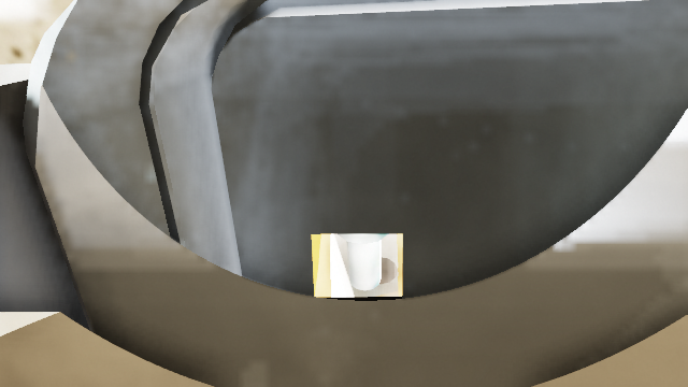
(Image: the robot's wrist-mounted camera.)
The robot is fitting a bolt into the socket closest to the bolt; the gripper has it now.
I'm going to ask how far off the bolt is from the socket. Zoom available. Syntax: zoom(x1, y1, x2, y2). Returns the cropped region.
zoom(310, 210, 430, 330)
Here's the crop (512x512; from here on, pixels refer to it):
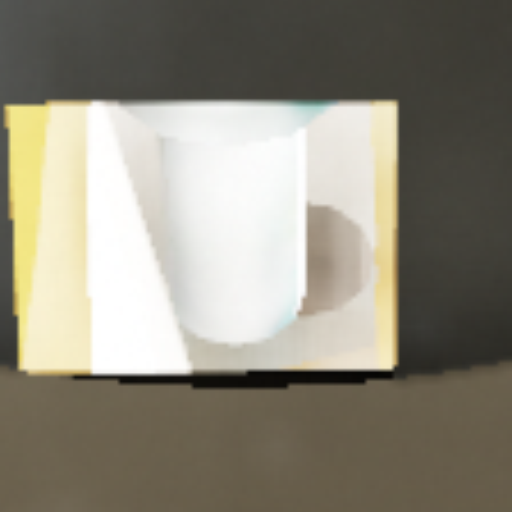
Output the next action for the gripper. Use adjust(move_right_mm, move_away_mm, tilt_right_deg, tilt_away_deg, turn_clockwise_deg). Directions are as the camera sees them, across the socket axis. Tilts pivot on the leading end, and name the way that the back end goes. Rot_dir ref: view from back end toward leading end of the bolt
adjust(5.3, 5.3, -1, -2, 0)
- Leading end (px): (235, 291)
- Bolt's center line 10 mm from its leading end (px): (232, 201)
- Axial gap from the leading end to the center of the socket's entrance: 2 mm
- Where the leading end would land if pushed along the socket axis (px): (236, 309)
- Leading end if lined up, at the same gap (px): (297, 240)
